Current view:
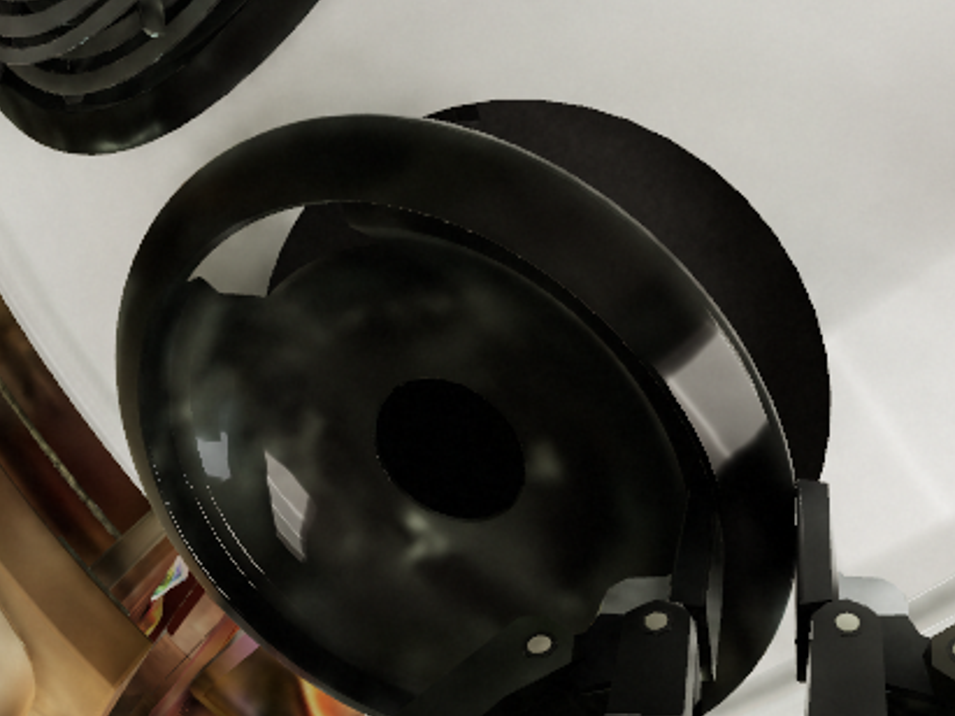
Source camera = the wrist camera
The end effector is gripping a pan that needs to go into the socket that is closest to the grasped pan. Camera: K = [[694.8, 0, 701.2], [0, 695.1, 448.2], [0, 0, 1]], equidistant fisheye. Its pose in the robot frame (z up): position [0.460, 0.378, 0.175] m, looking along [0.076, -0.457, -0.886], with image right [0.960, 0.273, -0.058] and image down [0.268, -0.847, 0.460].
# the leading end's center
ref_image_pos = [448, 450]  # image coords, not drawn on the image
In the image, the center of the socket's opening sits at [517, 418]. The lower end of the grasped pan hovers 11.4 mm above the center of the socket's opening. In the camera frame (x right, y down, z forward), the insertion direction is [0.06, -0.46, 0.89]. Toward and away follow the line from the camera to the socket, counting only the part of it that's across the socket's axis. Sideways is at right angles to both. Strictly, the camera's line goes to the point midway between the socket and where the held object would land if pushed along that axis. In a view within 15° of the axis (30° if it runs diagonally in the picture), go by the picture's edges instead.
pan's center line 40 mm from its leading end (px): [386, 539]
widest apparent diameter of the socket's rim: 586 px
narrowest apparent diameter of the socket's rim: 523 px
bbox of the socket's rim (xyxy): [265, 98, 830, 647]
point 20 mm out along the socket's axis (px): [495, 450]
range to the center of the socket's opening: 20.3 cm
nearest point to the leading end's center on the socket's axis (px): [505, 435]
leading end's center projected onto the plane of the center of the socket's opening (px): [462, 433]
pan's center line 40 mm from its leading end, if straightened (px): [389, 528]
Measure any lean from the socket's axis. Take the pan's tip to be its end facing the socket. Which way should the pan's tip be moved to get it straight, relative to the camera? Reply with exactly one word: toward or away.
away
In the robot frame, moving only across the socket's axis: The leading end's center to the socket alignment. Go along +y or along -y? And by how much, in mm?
+y, 10.0 mm
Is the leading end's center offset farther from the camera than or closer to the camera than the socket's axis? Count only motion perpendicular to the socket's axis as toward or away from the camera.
farther
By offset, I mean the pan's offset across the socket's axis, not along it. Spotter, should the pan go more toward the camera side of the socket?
Yes
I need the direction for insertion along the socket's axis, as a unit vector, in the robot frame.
[0.00, 0.00, -1.00]
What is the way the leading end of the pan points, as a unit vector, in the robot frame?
[0.02, 0.09, -1.00]
